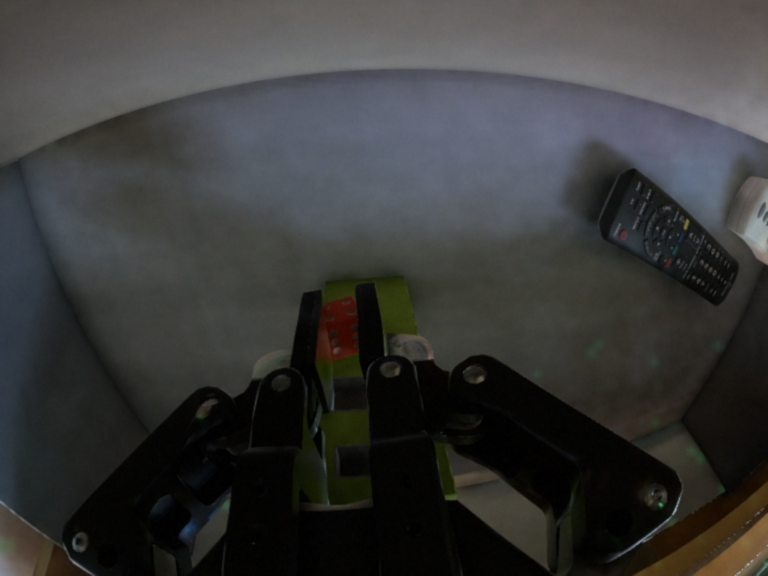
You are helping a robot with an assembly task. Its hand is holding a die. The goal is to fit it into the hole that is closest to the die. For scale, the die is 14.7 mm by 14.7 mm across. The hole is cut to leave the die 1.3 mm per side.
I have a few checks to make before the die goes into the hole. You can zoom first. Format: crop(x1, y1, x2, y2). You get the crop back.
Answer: crop(280, 250, 460, 430)
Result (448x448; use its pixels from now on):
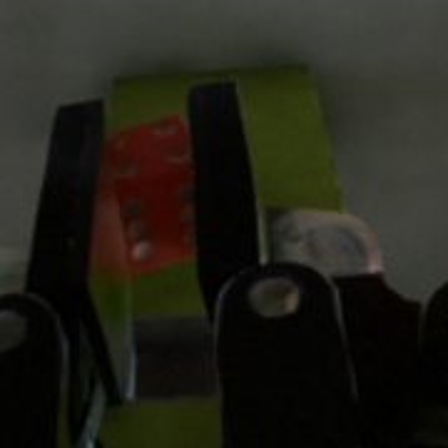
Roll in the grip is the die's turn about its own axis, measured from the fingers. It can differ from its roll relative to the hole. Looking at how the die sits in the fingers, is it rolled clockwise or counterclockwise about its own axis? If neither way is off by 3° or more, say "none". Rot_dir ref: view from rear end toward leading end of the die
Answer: counterclockwise
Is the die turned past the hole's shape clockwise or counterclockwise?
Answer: counterclockwise
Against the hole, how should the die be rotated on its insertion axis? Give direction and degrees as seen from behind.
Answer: Clockwise 16°
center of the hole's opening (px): (179, 355)
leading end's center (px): (160, 234)
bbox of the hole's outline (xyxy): [125, 314, 235, 399]
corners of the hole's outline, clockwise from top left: (128, 321), (229, 314), (235, 392), (125, 399)
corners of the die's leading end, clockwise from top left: (100, 219), (194, 193), (224, 249), (122, 279)
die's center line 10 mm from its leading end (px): (148, 178)
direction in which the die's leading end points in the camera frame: [0.10, 0.86, 0.50]
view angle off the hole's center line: 42°
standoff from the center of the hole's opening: 27 mm
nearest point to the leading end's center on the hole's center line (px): (162, 232)
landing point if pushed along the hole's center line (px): (177, 357)
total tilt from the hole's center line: 4°
